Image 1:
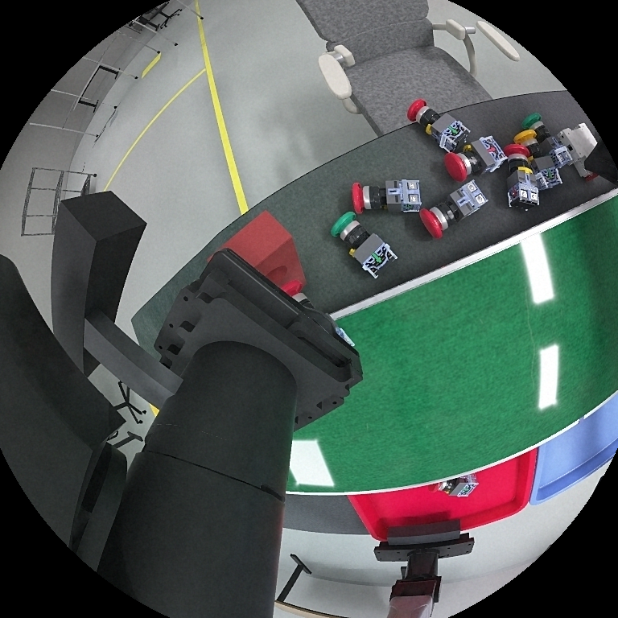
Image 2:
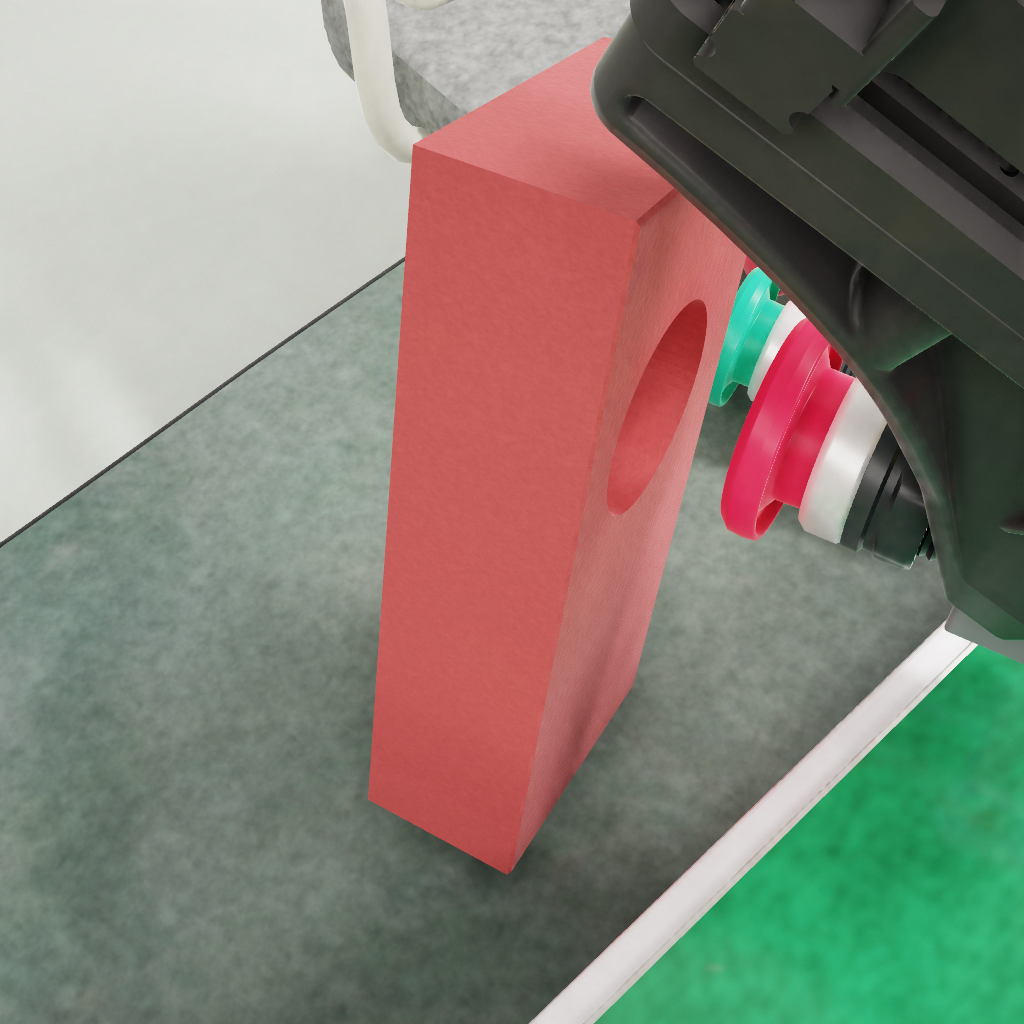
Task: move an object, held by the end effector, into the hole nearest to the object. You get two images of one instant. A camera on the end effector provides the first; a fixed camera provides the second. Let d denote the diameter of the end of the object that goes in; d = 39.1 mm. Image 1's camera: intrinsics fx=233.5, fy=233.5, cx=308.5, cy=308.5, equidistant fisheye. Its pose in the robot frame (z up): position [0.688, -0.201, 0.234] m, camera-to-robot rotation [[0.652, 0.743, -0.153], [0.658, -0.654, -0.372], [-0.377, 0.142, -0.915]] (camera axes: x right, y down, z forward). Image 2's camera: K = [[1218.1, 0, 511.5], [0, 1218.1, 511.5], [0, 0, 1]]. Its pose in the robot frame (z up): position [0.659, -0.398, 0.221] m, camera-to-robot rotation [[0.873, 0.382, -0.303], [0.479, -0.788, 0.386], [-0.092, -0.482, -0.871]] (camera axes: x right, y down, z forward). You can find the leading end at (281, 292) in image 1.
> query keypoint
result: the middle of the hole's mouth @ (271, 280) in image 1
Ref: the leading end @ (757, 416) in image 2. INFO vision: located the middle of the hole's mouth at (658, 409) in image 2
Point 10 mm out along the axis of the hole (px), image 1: (277, 288)
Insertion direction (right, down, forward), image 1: [-0.65, -0.74, 0.15]
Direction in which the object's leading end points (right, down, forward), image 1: [-0.64, -0.75, 0.16]
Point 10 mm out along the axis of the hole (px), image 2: (711, 430)
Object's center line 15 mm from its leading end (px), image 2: (842, 449)
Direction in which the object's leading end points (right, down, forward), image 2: [-0.87, -0.39, 0.31]
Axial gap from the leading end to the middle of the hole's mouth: 16.8 mm
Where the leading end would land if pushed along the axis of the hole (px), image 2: (665, 381)
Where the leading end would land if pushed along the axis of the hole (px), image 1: (269, 279)
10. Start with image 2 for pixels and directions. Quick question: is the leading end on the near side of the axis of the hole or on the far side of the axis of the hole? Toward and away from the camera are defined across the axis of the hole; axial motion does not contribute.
Near side
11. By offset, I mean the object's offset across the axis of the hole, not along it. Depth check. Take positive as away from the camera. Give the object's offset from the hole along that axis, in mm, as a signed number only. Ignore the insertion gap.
-3.1
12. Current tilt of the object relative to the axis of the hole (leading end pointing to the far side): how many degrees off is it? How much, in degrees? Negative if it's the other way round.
1
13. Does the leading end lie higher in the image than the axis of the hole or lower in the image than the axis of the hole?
Higher
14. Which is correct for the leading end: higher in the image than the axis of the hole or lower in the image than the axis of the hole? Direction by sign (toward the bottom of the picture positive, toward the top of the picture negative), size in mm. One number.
-4.9
